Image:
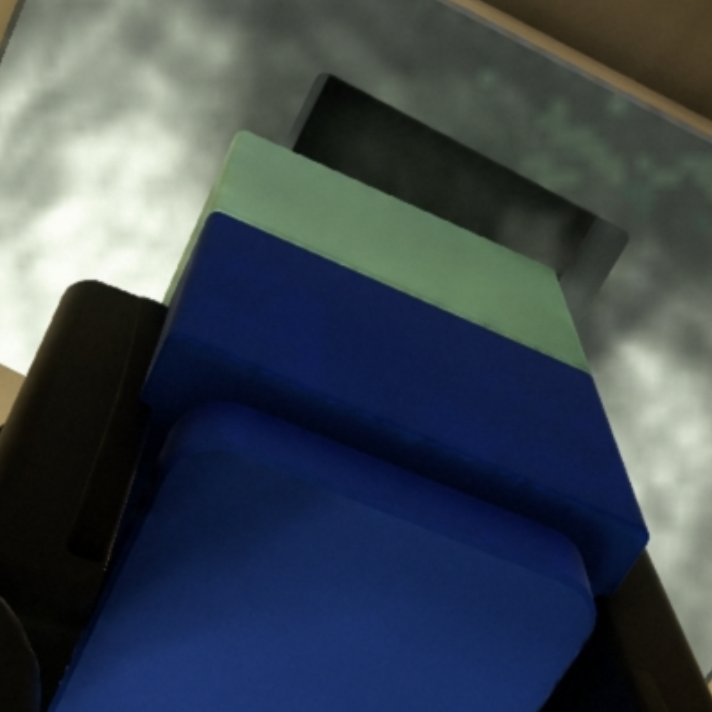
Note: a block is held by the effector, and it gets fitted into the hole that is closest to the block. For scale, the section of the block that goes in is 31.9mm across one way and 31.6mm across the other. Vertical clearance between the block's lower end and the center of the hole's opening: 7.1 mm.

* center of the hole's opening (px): (396, 300)
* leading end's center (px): (327, 345)
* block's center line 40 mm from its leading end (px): (318, 625)
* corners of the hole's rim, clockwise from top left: (320, 69), (634, 232), (464, 511), (175, 364)
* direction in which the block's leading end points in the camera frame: [0.02, -0.40, 0.91]
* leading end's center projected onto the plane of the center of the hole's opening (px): (336, 321)
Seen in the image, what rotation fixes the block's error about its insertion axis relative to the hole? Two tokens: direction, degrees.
clockwise 2
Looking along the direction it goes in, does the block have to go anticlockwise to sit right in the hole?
No
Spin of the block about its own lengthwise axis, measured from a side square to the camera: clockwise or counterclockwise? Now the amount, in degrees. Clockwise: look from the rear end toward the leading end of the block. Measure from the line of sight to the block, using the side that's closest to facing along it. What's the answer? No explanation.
clockwise, 23 degrees
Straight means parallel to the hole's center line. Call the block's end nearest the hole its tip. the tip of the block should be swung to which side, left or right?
right
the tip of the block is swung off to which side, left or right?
left
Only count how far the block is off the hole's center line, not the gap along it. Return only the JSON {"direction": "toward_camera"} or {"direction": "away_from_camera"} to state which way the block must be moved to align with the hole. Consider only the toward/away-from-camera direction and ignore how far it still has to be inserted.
{"direction": "toward_camera"}
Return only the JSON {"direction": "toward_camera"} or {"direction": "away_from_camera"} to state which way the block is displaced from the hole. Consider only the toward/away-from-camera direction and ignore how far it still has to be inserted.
{"direction": "away_from_camera"}
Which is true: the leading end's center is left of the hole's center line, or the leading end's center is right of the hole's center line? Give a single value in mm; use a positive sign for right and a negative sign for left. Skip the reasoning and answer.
-5.1
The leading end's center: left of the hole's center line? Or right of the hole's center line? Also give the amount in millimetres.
left, 5.1 mm
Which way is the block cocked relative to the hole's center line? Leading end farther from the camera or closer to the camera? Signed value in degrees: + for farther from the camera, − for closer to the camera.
-5
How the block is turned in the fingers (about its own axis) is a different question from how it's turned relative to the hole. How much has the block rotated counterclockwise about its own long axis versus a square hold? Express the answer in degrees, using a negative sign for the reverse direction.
-1
